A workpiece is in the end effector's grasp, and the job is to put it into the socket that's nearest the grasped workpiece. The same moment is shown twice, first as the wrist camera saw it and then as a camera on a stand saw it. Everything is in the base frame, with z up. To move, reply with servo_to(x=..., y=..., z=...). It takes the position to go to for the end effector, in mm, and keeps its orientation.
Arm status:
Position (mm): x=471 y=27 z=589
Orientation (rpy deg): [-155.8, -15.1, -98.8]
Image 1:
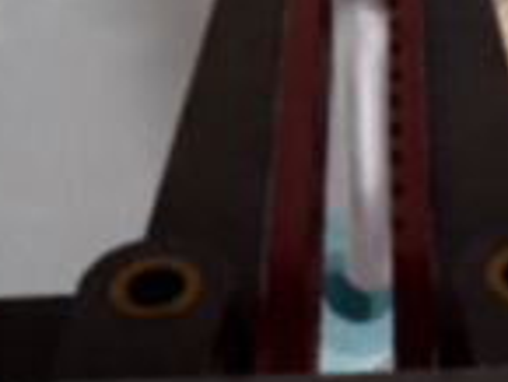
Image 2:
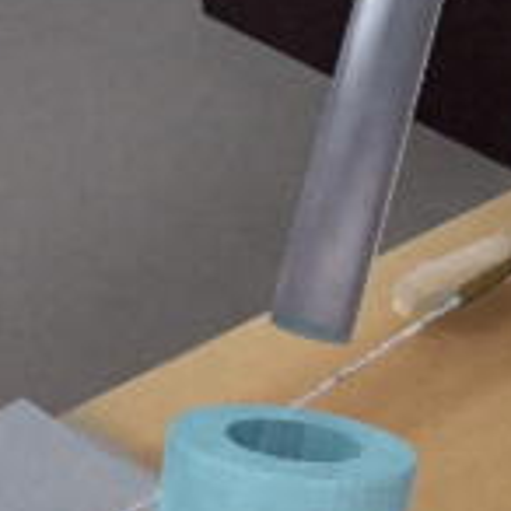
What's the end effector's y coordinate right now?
27
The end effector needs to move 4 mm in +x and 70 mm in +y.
servo_to(x=475, y=97, z=589)
